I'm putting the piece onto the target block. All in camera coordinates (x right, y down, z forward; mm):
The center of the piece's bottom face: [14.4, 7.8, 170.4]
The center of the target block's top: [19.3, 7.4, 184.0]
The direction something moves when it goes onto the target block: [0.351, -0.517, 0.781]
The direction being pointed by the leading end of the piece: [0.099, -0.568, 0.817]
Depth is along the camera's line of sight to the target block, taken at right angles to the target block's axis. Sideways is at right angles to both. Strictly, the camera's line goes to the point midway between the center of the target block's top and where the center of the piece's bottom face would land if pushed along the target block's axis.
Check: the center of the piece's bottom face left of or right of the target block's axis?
Left
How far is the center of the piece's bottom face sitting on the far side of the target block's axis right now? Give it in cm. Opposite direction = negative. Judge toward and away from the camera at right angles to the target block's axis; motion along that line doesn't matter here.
-0.66
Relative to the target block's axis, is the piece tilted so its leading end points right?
No
